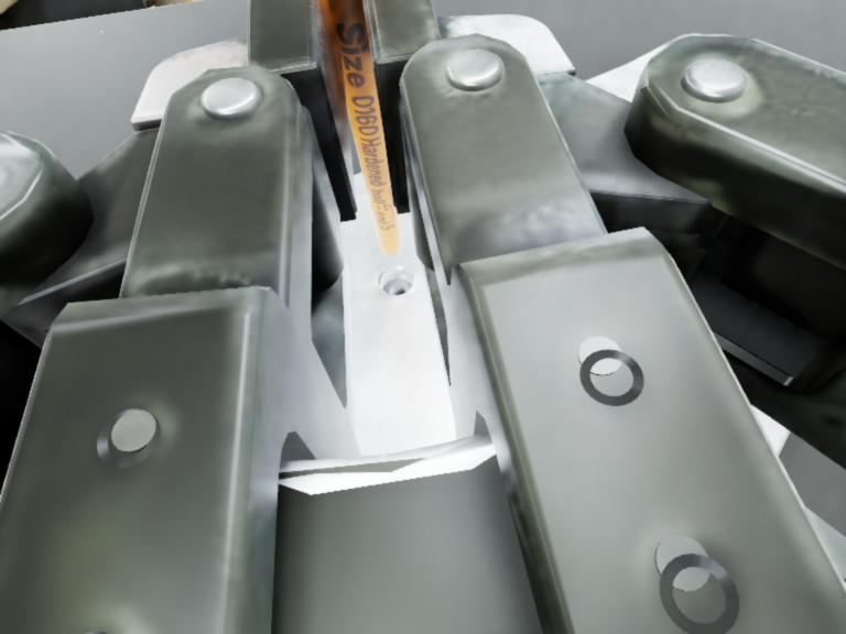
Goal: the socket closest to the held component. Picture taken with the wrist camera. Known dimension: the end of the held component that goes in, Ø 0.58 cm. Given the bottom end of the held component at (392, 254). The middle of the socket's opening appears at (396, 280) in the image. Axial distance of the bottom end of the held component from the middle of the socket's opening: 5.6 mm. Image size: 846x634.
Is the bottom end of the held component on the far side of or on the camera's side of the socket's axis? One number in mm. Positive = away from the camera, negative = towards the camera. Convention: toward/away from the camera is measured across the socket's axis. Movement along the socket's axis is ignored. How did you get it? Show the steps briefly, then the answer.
Bottom at (392, 254), socket at (396, 280)
Gap along the axis ≈ 5.6 mm
Pushed straight in, it lands at (394, 264)
Its miss has a component of 16.2 px away from the camera
Scale that way ≈ 2.18 px/mm
Offset = 16.2 / 2.18 = 7.4 mm
So: 7.4
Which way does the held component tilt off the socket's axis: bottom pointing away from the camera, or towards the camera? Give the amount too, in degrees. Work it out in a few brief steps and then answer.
Bottom at (392, 254)
50 mm back along its center line: (381, 195)
If it were straight, that would be at (375, 140)
The difference has a component of 45.1 px towards the camera
At about 2.5 px/mm, that's 45.1 / 2.5 = 18.0 mm
Its back end leans asin(18.0 / 50) = 21° that way, so its bottom points away from the camera
So: Away, 21°
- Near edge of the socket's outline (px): (398, 293)
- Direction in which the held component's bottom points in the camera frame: [0.00, 0.21, 0.98]
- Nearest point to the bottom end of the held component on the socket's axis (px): (394, 270)
